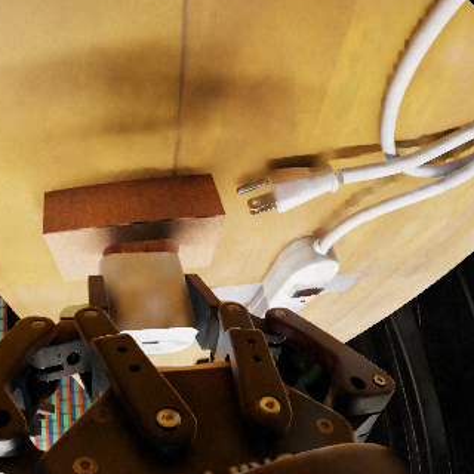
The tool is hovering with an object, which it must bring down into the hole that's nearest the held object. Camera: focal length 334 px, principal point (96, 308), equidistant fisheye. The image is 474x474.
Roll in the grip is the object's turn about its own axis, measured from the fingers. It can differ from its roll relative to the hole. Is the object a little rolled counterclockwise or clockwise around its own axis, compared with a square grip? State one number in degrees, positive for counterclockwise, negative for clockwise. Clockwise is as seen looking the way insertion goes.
0
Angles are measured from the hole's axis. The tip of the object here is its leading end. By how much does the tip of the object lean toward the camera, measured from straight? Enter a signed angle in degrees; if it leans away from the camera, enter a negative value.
-7°
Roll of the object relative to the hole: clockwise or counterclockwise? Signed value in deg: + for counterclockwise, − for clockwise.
-9
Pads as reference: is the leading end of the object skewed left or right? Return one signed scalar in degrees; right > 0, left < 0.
-1
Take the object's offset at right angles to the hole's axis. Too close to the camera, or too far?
Too close.
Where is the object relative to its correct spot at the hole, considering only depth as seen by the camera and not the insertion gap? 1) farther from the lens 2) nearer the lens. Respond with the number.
2
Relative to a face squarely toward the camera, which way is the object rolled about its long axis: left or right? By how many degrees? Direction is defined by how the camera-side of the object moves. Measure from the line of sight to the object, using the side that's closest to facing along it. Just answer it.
13° right
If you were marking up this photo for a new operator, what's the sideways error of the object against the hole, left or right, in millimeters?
Left, 2.9 mm
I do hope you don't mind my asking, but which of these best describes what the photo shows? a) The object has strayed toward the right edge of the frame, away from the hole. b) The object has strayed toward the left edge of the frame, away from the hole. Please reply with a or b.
b
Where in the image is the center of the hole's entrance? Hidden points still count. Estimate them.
(141, 255)
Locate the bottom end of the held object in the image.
(134, 245)
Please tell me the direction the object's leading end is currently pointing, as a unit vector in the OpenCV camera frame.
[-0.07, -0.86, 0.51]
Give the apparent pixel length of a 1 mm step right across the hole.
1.7
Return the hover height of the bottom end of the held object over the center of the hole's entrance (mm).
0.2
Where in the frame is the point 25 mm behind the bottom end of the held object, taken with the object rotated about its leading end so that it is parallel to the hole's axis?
(140, 286)
